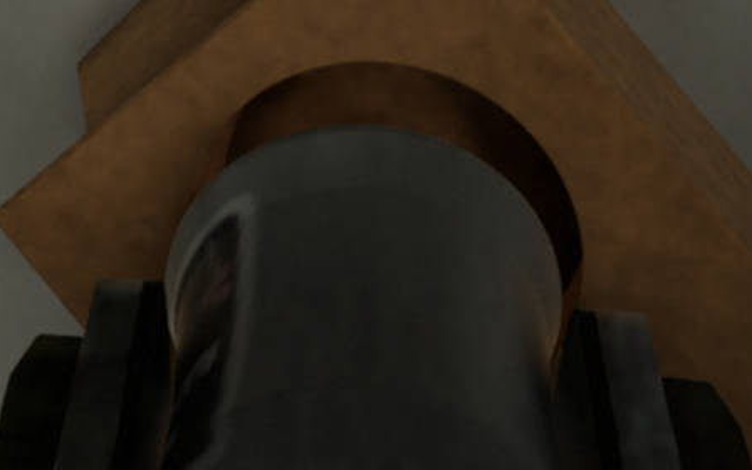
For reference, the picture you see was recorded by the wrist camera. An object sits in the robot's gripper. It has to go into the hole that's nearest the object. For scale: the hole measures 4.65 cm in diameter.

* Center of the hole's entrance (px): [375, 252]
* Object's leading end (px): [359, 293]
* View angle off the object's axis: 33°

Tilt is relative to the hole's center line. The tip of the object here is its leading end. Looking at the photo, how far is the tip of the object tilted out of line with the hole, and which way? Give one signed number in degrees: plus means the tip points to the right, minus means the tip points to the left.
-13°

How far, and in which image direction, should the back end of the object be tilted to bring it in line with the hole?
13° to the left
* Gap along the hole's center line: 7 mm
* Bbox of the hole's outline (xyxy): [186, 61, 581, 433]
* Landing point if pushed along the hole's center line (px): [369, 269]
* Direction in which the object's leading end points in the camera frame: [0.14, -0.41, 0.90]

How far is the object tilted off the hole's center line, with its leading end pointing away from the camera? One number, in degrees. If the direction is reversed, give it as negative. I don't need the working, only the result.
-5

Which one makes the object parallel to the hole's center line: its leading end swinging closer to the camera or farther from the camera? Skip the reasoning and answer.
Farther

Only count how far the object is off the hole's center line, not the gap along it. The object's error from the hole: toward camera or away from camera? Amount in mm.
Away from camera, 2 mm.
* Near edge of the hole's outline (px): [454, 79]
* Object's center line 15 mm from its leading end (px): [359, 372]
